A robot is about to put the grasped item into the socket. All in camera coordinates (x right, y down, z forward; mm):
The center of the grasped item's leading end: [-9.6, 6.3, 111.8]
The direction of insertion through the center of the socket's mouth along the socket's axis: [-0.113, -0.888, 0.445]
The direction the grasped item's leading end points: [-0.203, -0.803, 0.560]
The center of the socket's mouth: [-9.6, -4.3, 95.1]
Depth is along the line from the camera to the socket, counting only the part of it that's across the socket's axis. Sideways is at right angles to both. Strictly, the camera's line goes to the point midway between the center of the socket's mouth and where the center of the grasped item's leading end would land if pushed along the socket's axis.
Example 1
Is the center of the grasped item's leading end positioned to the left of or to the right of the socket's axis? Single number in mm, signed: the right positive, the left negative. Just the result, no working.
0.7
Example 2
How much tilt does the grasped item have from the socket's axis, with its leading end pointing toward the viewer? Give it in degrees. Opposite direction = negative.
-8
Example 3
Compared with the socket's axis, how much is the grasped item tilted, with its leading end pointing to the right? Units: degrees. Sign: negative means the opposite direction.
-5
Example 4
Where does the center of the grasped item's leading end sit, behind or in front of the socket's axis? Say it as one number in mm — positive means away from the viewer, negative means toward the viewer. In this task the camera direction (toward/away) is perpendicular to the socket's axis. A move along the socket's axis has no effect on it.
19.7
